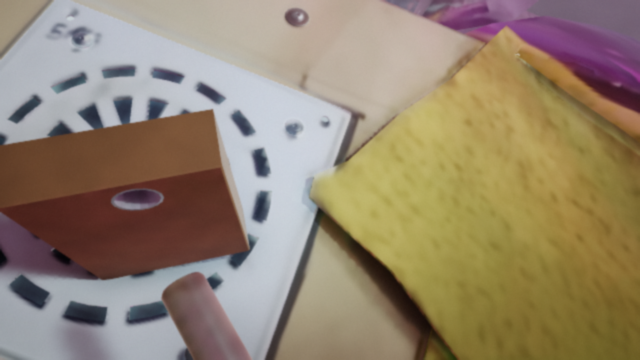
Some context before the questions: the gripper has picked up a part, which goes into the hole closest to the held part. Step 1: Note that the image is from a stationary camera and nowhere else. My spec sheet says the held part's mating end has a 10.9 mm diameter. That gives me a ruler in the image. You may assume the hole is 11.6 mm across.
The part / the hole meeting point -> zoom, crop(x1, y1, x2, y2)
crop(0, 80, 280, 360)
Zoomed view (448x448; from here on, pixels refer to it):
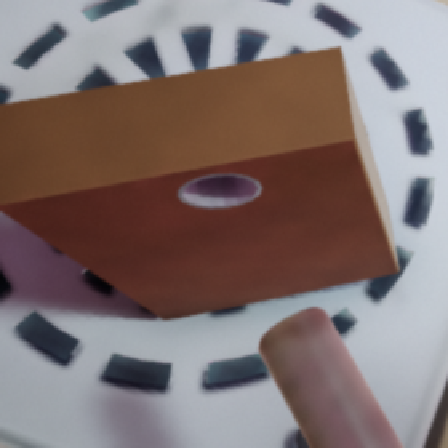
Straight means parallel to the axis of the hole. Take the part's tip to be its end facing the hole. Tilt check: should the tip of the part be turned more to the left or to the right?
right
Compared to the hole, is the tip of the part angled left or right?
Left.
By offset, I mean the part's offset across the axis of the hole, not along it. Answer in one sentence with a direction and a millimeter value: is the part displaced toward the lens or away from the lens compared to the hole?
It is displaced 6.7 mm toward the lens.
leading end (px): (289, 325)
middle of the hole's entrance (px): (220, 191)
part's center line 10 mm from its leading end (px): (322, 383)
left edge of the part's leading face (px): (254, 344)
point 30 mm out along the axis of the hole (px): (234, 369)
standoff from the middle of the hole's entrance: 26.4 mm
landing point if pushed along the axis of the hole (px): (272, 169)
